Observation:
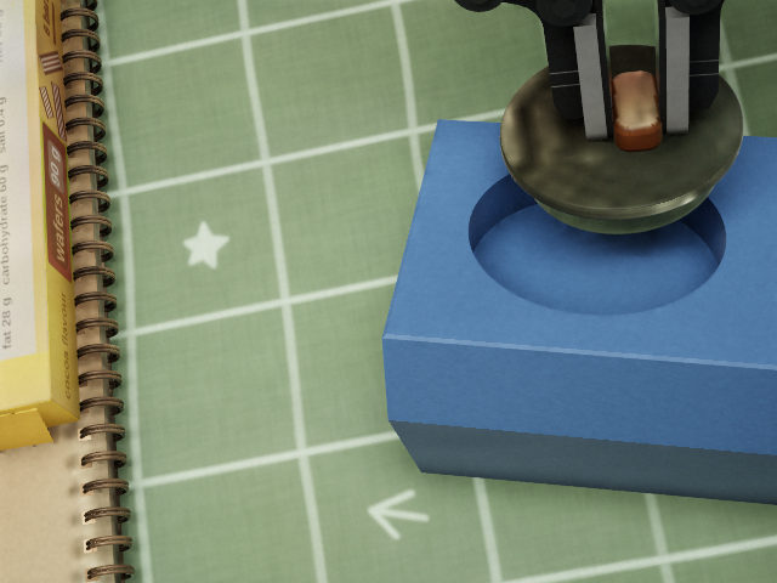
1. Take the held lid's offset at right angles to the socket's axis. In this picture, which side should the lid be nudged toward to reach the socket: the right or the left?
It should be nudged toward the left.
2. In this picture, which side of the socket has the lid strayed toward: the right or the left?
It has strayed toward the right.
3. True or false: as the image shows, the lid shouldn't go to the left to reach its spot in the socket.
False
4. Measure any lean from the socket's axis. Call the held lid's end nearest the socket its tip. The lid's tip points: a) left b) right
b
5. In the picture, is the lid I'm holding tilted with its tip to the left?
No
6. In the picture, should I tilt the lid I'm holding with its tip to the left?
Yes
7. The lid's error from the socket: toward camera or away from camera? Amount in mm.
Away from camera, 18 mm.
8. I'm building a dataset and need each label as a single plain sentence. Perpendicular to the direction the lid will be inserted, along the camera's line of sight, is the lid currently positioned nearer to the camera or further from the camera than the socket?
It is positioned further from the camera.
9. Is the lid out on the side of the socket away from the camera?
Yes
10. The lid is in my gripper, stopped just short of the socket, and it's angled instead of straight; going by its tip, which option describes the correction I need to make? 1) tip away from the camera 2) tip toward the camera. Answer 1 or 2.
2
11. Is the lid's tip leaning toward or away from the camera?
It's leaning away from the camera.
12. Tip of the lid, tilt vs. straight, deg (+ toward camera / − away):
-10°
